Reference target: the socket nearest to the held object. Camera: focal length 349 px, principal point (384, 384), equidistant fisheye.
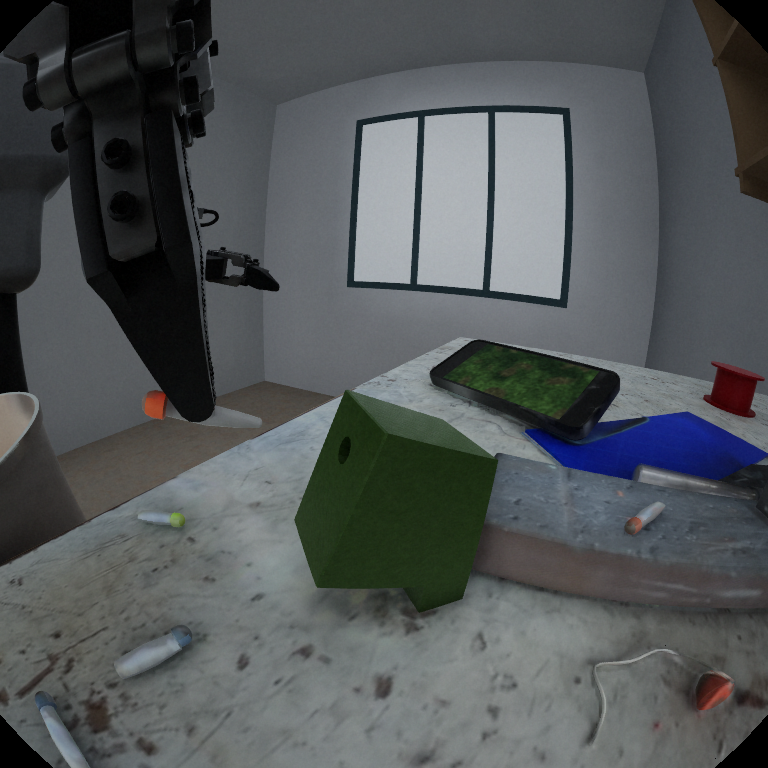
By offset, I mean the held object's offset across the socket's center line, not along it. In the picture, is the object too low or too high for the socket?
It's too high in the picture.

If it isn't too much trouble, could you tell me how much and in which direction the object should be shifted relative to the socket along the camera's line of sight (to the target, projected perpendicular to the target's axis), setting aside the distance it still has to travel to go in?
2.9 mm toward the camera

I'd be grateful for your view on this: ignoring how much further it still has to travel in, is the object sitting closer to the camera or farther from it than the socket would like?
farther

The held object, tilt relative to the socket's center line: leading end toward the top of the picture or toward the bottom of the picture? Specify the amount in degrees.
up, 6°

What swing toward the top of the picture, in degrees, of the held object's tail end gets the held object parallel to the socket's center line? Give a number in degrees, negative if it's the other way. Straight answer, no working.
+6

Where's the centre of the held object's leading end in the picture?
(261, 423)

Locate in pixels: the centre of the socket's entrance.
(344, 450)

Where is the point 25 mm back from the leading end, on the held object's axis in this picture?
(153, 404)

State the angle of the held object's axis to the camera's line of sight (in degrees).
81°

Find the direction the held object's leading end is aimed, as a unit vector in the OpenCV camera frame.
[0.87, 0.18, 0.47]

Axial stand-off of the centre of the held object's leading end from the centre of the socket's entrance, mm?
20.3 mm

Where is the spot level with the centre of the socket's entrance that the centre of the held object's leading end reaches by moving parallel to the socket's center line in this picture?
(340, 443)
